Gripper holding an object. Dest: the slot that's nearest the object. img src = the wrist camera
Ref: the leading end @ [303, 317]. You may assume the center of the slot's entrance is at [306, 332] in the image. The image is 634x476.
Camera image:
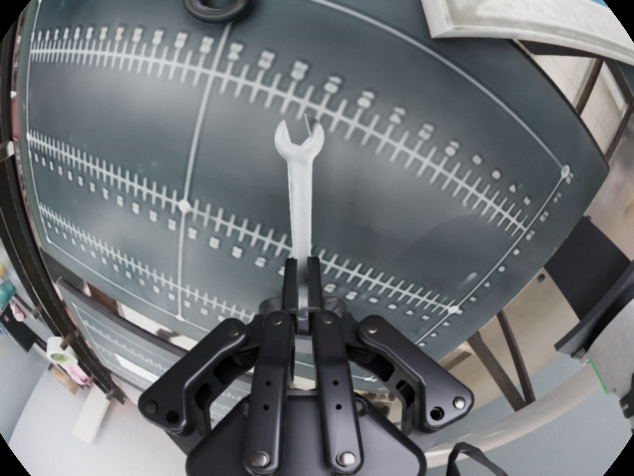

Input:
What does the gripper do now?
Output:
Roll the object 21 degrees clockwise, as seen from its tail end. Shift the object 1.4 mm right and 2.3 mm to the far side. Then guide it straight in.
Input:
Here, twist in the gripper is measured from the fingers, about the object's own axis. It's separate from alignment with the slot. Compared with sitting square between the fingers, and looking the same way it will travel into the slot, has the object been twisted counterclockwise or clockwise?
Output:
counterclockwise
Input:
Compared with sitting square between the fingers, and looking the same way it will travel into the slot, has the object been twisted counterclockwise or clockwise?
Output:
counterclockwise
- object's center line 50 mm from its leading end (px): [302, 263]
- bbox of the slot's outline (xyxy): [294, 328, 318, 336]
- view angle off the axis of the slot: 35 degrees
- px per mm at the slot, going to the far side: 1.0
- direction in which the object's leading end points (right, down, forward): [-0.01, 0.82, 0.57]
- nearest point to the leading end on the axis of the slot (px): [305, 315]
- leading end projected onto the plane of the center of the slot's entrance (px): [304, 335]
